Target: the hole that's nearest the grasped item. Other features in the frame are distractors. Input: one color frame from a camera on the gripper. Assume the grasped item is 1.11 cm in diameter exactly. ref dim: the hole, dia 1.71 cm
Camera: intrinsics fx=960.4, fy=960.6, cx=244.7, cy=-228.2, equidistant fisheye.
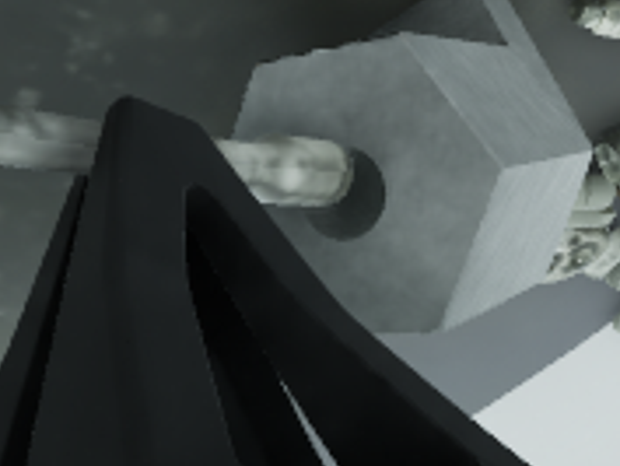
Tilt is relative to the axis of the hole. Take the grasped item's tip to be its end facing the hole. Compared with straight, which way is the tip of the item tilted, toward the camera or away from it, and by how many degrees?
Toward the camera, 2.9°
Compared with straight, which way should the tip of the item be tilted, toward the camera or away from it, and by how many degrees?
Away from the camera, 2.9°
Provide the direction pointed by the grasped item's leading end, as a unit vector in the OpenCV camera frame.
[0.63, 0.37, 0.69]
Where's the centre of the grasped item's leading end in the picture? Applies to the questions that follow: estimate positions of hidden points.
[329, 173]
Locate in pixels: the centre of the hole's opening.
[341, 193]
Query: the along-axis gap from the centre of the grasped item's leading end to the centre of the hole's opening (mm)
5.0
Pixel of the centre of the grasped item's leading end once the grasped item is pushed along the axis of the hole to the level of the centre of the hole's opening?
[343, 171]
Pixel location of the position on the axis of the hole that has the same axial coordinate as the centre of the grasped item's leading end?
[327, 195]
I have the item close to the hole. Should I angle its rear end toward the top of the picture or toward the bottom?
Bottom
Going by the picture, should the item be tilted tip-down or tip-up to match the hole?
tip-up
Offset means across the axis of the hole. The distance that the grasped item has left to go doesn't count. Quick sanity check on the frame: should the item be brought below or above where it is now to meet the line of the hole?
Below
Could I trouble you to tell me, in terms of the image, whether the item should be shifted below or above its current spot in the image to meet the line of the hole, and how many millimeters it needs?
Below, 3.8 mm
